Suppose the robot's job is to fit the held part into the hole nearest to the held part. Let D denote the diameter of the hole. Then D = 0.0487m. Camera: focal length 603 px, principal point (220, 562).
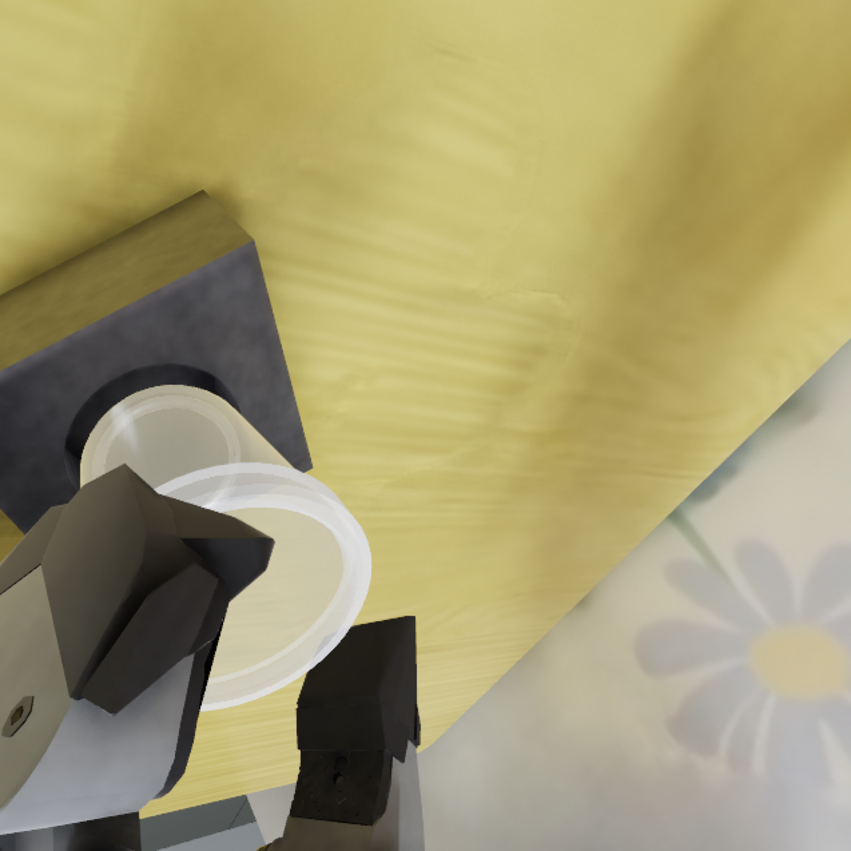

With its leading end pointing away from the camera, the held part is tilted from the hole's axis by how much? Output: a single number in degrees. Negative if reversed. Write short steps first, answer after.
Leading end at (166, 463)
50 mm back along its center line: (222, 590)
If it were straight, that would be at (236, 609)
The difference has a component of 20.7 px closer to the camera
At about 2.83 px/mm, that's 20.7 / 2.83 = 7.3 mm
Its rear end leans asin(7.3 / 50) = 8° that way, so its leading end points farther from the camera
So: 8

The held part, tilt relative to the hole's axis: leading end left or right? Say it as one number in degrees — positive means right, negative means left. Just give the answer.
1

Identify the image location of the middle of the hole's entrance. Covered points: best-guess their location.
(157, 448)

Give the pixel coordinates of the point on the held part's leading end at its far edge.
(194, 522)

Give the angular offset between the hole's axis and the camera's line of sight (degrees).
39°

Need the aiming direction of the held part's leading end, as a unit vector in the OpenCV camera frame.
[-0.29, -0.62, 0.73]

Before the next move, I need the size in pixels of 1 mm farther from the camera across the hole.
3.0

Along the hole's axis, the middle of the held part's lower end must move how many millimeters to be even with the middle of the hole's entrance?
7.5 mm

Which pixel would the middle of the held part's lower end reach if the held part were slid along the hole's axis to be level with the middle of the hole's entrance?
(158, 446)

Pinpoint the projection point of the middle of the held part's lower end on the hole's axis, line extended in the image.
(165, 465)
